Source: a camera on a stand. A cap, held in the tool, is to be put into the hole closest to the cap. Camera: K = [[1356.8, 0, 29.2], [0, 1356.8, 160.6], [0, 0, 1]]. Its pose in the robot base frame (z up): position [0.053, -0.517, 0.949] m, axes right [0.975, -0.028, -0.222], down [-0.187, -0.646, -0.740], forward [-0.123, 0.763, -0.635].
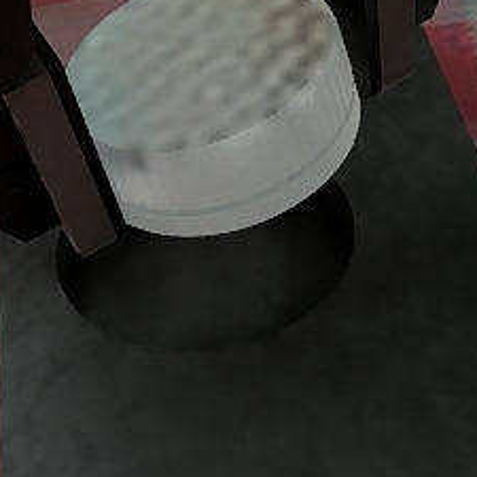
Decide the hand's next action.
Swing the cap's upper end 7° right, pivoting on its leading end. Shift the cap 4.8 mm left and 2.9 mm to the near side. Then guide it straight in.
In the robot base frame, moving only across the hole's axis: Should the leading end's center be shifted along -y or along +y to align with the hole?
-y
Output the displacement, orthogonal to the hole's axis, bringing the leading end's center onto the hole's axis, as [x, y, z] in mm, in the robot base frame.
[-4.8, -2.9, 0.0]
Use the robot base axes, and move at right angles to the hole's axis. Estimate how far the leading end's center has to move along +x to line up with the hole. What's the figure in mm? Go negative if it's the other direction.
-4.8
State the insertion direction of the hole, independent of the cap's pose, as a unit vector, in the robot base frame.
[0.00, 0.00, -1.00]
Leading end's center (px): (220, 133)
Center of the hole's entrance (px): (201, 236)
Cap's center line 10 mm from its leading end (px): (199, 76)
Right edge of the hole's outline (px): (351, 209)
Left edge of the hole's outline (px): (55, 262)
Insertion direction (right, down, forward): [0.22, 0.74, 0.64]
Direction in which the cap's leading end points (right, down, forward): [0.34, 0.70, 0.63]
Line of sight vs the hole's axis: 46°
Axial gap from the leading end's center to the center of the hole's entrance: 14.7 mm
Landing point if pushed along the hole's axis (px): (234, 215)
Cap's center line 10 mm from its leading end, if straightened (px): (209, 72)
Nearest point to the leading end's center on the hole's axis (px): (185, 154)
